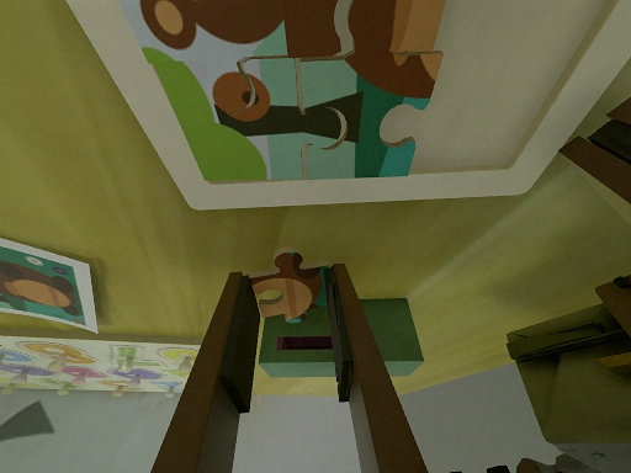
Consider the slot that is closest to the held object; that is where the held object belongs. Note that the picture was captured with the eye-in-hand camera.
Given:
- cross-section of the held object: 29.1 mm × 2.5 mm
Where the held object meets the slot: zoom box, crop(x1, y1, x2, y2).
crop(220, 220, 390, 390)
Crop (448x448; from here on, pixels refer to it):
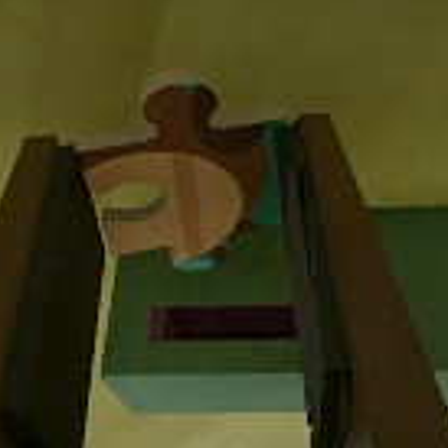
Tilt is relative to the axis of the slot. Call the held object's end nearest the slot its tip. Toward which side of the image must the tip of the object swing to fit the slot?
Right
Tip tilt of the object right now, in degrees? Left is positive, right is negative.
+4°
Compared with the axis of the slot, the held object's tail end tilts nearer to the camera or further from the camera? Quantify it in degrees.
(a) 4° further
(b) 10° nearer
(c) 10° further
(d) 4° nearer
a
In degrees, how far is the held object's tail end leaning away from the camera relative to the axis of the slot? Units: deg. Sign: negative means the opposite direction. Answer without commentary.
4
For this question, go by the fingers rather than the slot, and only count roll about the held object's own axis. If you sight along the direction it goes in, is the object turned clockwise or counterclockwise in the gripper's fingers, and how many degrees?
Counterclockwise, 6 degrees
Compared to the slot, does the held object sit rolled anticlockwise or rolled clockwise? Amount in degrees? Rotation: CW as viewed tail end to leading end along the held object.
anticlockwise, 12°
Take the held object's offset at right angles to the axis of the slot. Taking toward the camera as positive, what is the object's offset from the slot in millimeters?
-6.9 mm
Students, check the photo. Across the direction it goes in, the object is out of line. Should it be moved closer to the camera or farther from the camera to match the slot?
Closer
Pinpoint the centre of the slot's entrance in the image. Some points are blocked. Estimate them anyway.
(246, 322)
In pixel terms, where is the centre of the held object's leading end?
(201, 262)
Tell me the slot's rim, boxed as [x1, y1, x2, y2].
[163, 305, 331, 339]
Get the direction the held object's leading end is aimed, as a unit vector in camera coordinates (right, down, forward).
[0.01, 0.72, 0.69]
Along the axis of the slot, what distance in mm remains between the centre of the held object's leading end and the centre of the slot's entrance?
17.0 mm
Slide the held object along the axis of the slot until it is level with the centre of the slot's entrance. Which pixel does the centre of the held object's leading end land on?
(211, 296)
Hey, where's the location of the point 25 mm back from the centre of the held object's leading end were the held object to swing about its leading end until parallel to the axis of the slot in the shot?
(182, 197)
